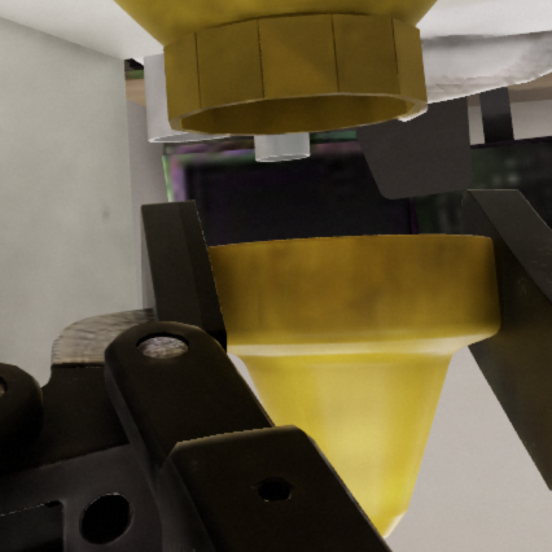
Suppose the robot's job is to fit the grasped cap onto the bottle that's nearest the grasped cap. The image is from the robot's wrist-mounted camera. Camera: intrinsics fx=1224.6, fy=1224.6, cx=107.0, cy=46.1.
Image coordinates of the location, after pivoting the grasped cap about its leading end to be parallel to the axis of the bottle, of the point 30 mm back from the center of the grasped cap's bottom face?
(361, 490)

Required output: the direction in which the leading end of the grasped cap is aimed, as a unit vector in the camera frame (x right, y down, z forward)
[-0.03, -0.97, 0.22]

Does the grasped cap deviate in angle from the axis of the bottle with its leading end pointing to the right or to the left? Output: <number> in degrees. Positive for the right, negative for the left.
1

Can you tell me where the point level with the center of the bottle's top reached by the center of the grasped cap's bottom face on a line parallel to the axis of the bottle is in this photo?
(326, 123)

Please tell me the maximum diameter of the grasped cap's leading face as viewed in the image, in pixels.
302 px

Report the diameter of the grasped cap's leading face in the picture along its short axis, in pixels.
17 px

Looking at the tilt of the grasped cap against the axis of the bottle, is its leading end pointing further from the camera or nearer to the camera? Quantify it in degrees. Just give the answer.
0°

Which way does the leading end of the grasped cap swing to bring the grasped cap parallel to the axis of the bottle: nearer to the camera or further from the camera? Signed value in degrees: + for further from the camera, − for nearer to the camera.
0

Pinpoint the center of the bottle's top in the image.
(294, 116)

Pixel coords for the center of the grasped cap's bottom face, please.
(337, 245)

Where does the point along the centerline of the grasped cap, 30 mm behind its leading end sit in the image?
(356, 491)

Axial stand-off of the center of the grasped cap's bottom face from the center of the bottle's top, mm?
16.0 mm

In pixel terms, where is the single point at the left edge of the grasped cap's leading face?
(190, 252)

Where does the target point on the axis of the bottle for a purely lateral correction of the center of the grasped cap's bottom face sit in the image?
(306, 244)

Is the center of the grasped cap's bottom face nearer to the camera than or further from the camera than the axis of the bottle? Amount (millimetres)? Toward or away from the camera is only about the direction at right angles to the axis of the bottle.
further, 7.8 mm

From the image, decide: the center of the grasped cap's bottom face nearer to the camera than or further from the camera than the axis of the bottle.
further

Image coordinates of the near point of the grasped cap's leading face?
(339, 236)
